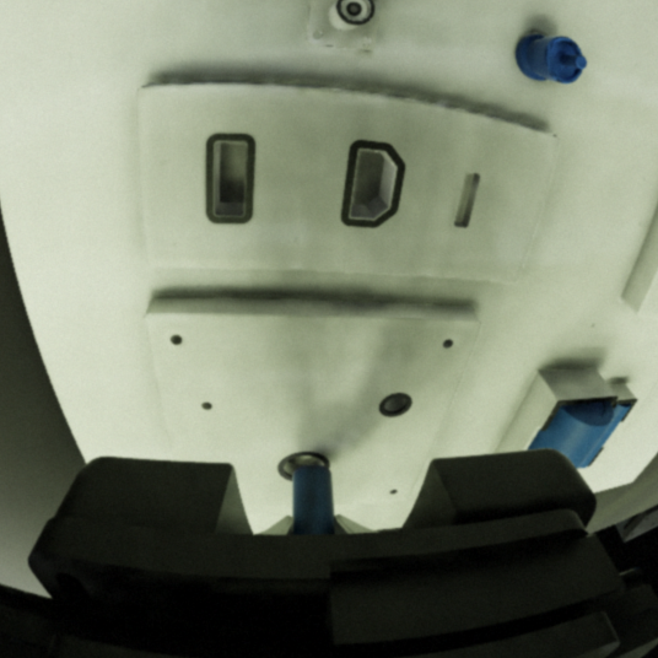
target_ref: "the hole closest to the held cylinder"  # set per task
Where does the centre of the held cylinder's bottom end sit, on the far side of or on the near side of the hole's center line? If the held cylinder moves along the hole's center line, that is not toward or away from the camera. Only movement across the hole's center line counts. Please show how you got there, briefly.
Leading end at (312, 474), hole at (303, 467)
Gap along the axis ≈ 6.5 mm
Pushed straight in, it lands at (310, 462)
Its miss has a component of 4.6 px to the near side
Scale that way ≈ 1.38 px/mm
Offset = 4.6 / 1.38 = 3.3 mm
Final answer: near side
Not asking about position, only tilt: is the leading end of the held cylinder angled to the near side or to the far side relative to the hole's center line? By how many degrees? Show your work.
Leading end at (312, 474)
20 mm back along its center line: (313, 516)
If it were straight, that would be at (317, 516)
The difference has a component of 0.1 px to the near side
At about 1.24 px/mm, that's 0.1 / 1.24 = 0.1 mm
Its back end leans asin(0.1 / 20) = 0° that way
Final answer: 0 degrees
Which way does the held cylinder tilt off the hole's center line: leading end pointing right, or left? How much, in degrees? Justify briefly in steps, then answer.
Leading end at (312, 474)
20 mm back along its center line: (313, 516)
If it were straight, that would be at (317, 516)
The difference has a component of 3.9 px left
At about 2.64 px/mm, that's 3.9 / 2.64 = 1.5 mm
Its back end leans asin(1.5 / 20) = 4° that way, so its leading end points right
Final answer: 4 degrees right
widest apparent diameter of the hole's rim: 40 px
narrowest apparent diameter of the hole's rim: 23 px
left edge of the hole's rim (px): (283, 469)
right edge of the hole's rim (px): (324, 465)
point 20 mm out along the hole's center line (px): (308, 507)
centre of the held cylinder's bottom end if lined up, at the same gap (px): (305, 480)
